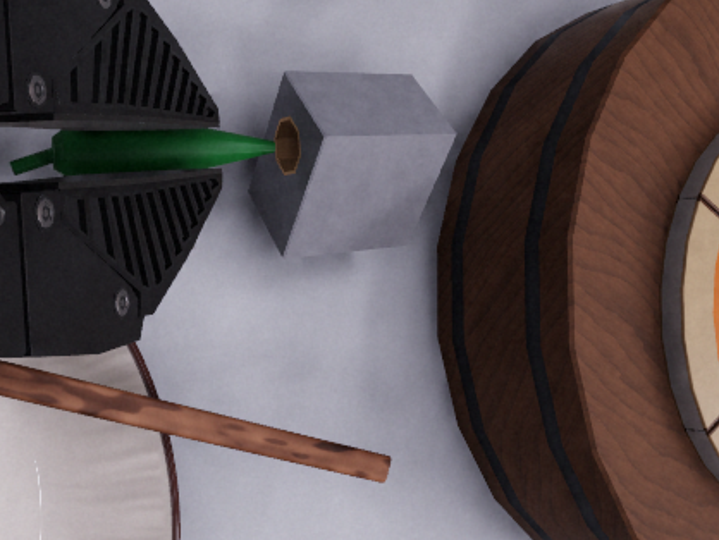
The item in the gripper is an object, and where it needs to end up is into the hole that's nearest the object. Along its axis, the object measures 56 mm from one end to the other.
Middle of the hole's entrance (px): (287, 146)
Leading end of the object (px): (274, 146)
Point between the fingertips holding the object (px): (159, 150)
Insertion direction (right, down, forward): [0.78, -0.06, 0.62]
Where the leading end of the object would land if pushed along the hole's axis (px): (288, 146)

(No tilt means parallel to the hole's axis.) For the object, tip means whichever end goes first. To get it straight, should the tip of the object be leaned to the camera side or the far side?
Lean it 8° to the far side.

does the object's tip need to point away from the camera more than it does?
yes

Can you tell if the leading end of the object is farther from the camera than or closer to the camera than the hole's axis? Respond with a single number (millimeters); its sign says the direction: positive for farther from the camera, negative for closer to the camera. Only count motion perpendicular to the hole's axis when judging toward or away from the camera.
-0.6
